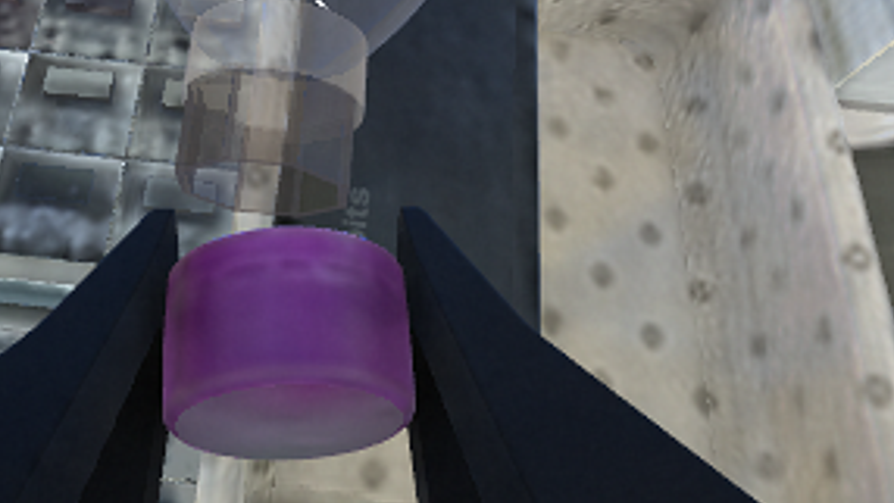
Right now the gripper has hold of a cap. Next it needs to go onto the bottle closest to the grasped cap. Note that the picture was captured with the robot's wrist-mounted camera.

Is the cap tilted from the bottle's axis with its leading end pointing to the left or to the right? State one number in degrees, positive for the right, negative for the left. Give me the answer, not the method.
-6.7
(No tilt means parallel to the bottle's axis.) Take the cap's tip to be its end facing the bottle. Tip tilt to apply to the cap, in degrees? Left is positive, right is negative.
-6.7°
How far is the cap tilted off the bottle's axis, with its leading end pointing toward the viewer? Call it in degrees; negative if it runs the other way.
-13.5
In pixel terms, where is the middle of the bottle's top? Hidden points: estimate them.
(262, 189)
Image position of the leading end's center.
(285, 283)
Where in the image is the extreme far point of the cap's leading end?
(281, 331)
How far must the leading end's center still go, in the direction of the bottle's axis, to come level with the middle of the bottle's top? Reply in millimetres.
11.9 mm
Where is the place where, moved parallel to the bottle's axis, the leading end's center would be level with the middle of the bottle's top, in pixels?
(294, 193)
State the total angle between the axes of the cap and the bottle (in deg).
15.0 deg
